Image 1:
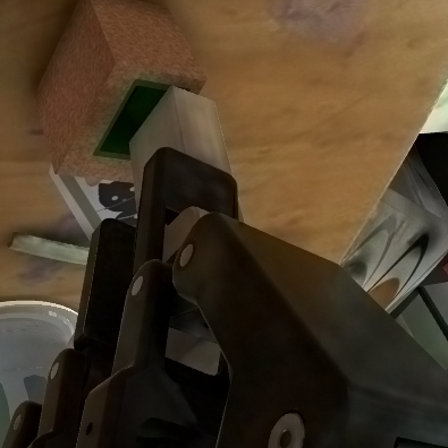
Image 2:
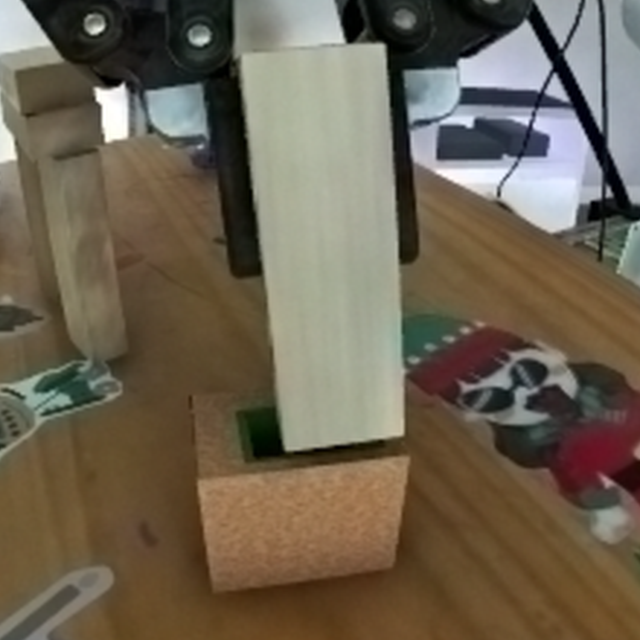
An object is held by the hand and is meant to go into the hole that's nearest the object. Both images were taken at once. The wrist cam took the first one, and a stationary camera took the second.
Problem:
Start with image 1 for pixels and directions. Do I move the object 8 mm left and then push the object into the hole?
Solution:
No. Tilt the object's rear end 10° right and 5° farther from the camera, pivoting on its leading end. Turn it 3° counterclockwise, as seen from its rear end. Then make that move, and push it straight in.
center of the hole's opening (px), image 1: (141, 122)
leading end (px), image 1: (170, 121)
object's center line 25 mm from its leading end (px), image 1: (182, 186)
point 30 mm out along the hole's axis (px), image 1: (173, 200)
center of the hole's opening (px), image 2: (308, 428)
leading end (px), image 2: (339, 428)
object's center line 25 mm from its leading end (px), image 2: (330, 315)
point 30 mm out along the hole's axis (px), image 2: (309, 306)
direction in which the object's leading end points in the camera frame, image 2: [0.10, 0.89, 0.45]
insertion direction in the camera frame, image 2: [0.01, 0.80, 0.60]
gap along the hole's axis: 4 mm
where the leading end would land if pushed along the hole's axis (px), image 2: (338, 442)
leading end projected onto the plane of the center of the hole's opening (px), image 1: (166, 112)
